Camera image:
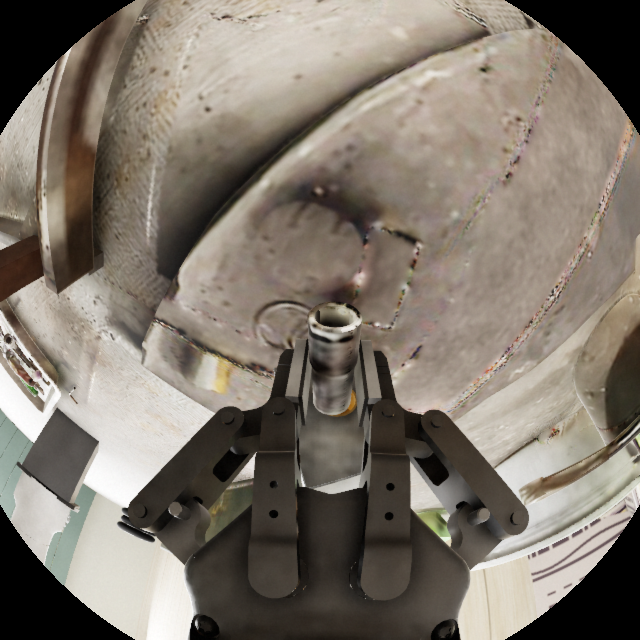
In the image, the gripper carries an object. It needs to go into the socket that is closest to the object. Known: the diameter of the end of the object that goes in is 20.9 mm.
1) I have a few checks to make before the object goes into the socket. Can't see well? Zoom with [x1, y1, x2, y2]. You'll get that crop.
[230, 300, 410, 480]
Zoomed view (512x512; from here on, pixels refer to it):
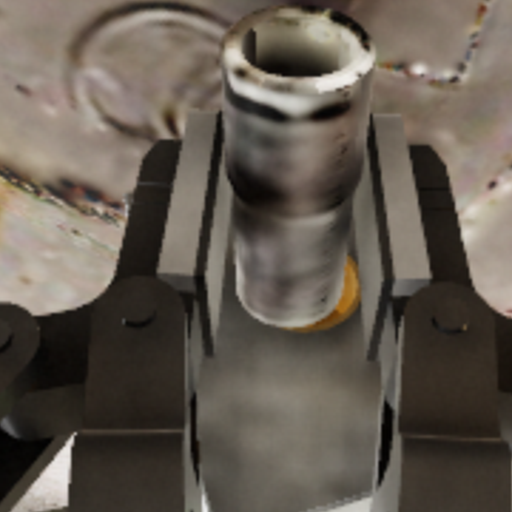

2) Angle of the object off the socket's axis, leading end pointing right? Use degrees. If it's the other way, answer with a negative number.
-1

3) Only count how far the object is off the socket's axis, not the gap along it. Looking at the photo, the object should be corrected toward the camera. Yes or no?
No

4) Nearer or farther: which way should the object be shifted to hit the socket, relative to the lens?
Farther

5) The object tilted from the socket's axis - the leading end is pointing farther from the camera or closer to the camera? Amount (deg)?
farther, 1°

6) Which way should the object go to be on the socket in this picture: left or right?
right

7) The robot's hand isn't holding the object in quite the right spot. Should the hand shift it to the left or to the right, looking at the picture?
It should shift it to the right.

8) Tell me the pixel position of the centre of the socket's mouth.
[303, 283]

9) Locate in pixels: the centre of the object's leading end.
[289, 287]

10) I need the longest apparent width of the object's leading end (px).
106 px

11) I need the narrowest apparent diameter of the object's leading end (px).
82 px

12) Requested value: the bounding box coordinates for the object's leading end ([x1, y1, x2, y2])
[236, 248, 342, 331]

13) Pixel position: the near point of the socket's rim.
[302, 326]

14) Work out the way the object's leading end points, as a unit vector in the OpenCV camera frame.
[0.01, 0.82, 0.57]

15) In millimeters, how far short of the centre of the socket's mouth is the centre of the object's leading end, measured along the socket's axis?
4.6 mm

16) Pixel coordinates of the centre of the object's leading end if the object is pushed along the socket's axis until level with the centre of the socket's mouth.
[289, 301]

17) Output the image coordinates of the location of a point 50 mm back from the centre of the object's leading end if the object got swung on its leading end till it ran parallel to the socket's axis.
[293, 83]
